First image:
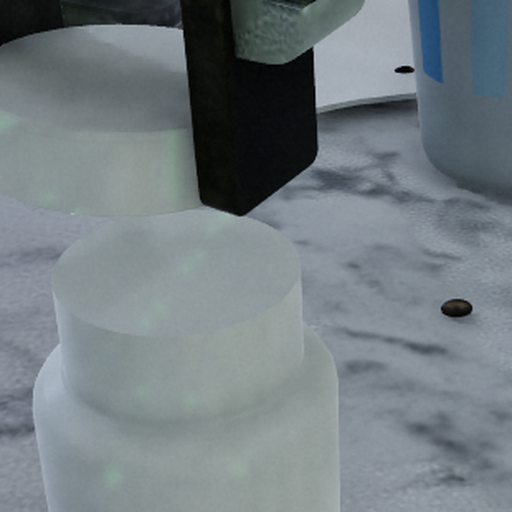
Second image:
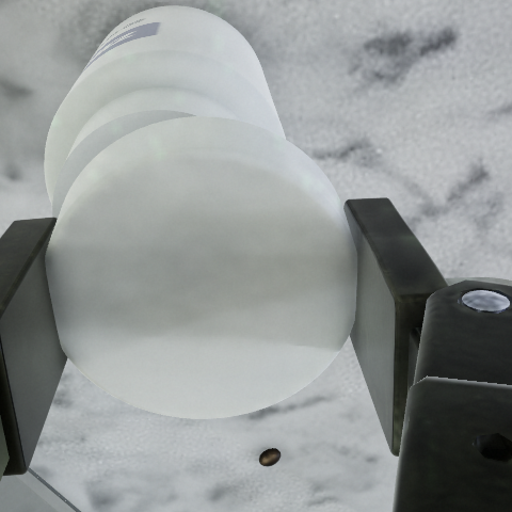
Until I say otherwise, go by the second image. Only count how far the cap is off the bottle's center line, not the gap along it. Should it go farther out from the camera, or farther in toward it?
Farther out from the camera, 2.3 mm.
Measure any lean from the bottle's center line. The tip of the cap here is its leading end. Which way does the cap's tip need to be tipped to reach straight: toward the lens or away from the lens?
Away from the lens, by 4°.
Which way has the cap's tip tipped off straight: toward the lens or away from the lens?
Toward the lens, by 4°.
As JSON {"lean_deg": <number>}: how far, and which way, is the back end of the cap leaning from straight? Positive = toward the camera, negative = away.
{"lean_deg": -4}
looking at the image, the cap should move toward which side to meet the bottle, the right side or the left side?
the left side
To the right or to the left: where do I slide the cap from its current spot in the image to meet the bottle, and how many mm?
To the left, 7.2 mm
